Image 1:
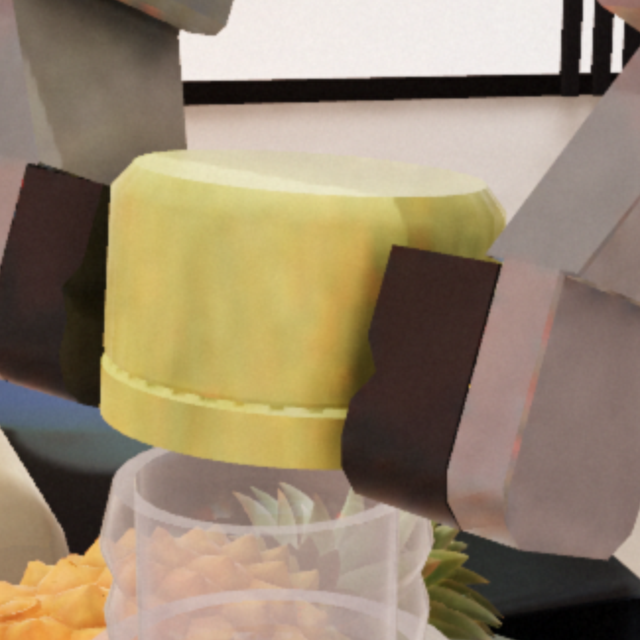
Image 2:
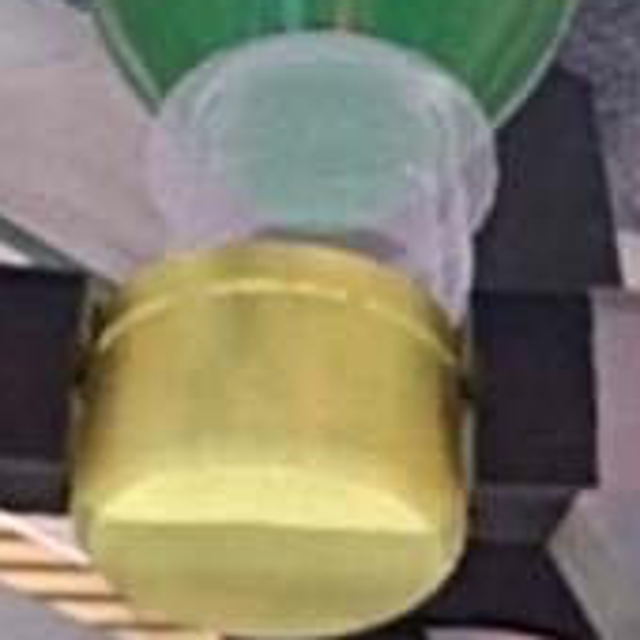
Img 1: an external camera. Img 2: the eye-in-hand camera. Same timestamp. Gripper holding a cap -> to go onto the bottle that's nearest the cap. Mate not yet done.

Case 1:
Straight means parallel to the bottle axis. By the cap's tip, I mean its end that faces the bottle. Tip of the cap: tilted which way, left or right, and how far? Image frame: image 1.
3° to the left
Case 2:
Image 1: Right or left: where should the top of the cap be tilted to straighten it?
left
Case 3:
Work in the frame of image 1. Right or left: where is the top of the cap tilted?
right
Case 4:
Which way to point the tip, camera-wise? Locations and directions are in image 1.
Away from the camera.
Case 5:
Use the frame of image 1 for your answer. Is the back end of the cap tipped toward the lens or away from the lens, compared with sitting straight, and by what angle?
Away from the lens, 3°
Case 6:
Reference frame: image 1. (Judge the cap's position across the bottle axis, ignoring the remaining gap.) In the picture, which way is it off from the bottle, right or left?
right
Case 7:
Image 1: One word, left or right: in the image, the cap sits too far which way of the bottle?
right
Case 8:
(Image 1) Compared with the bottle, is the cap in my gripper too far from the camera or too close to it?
It's too close to the camera.
